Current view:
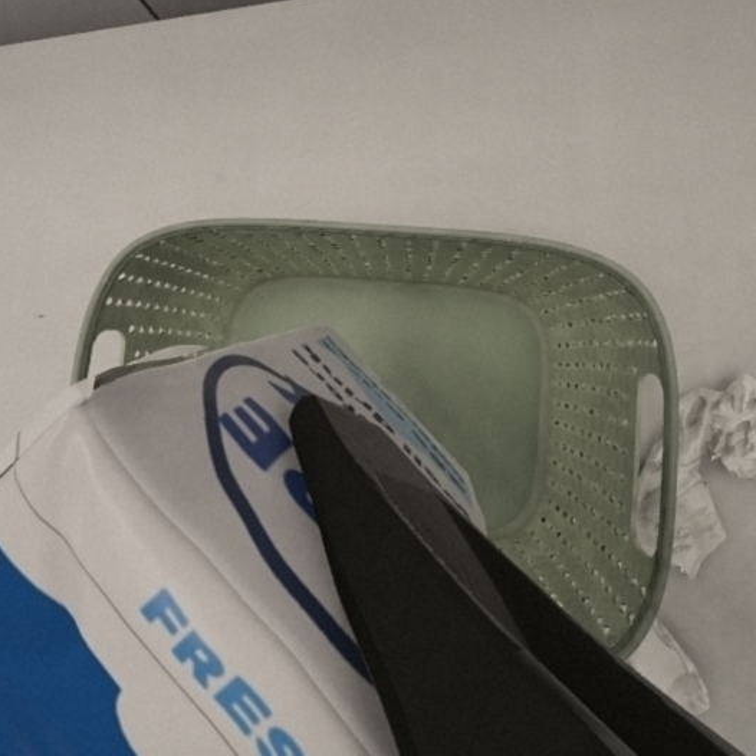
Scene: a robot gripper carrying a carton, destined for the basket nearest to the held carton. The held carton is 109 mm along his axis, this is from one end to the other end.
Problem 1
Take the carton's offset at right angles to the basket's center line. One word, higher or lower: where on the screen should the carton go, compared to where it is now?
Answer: lower
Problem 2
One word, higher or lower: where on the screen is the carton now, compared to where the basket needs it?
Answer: higher
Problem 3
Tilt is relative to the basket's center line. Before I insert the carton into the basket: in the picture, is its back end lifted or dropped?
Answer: Dropped
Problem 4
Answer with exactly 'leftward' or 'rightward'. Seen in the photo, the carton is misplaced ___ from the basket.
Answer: rightward
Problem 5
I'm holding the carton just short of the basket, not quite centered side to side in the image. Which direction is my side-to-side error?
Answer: Rightward.
